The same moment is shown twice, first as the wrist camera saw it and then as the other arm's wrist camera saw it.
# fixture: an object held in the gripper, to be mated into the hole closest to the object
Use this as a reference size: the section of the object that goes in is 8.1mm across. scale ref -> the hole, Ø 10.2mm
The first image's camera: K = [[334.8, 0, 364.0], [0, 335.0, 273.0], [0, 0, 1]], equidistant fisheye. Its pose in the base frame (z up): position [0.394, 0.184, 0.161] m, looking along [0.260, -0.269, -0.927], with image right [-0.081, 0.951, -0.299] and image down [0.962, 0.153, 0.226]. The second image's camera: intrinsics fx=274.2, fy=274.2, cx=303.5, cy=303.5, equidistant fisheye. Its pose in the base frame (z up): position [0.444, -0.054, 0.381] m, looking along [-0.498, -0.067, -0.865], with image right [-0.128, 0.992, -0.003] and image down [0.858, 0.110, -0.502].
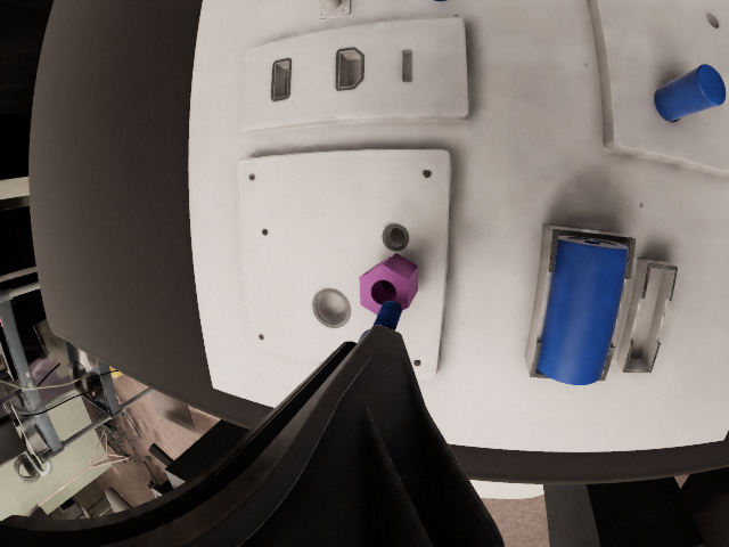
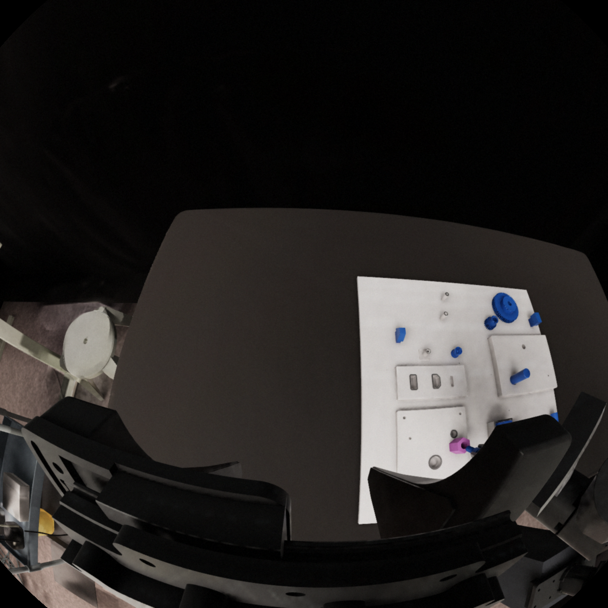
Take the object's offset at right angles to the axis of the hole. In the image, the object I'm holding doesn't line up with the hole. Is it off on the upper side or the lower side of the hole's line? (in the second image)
lower

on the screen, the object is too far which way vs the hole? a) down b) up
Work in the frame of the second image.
a

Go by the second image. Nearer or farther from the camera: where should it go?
nearer

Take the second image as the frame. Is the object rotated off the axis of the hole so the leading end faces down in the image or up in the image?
up

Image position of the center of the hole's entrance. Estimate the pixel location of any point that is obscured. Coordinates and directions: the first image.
(383,292)

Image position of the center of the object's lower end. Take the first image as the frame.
(392,308)

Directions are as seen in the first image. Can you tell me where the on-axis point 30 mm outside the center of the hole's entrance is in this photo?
(359,319)

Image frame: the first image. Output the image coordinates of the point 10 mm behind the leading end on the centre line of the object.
(385,324)

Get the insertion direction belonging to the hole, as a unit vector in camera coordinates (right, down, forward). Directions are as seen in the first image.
[0.30, -0.23, 0.93]

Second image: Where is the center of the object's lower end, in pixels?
(467,448)

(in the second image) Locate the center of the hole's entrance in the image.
(464,445)

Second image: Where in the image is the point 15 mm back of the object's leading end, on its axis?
(473,450)

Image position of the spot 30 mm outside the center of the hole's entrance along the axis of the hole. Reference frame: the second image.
(476,443)

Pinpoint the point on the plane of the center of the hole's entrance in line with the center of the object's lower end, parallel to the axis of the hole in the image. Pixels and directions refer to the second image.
(466,448)

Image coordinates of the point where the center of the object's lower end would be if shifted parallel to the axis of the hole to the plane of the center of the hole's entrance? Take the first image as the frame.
(393,306)
